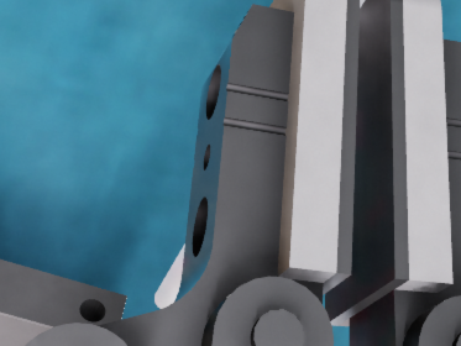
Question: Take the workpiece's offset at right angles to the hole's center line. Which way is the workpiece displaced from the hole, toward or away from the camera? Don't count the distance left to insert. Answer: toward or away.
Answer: toward
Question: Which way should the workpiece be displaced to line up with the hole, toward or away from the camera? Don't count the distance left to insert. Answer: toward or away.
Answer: away
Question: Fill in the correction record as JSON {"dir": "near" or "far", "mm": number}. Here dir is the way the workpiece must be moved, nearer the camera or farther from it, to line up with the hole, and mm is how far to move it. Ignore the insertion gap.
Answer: {"dir": "far", "mm": 7.7}
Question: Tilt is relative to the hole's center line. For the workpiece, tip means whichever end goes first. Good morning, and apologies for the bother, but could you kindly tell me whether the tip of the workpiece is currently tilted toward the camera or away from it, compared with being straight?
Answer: Away
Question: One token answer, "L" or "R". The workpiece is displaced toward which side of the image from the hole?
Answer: R
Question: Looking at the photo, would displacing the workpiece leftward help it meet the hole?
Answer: Yes
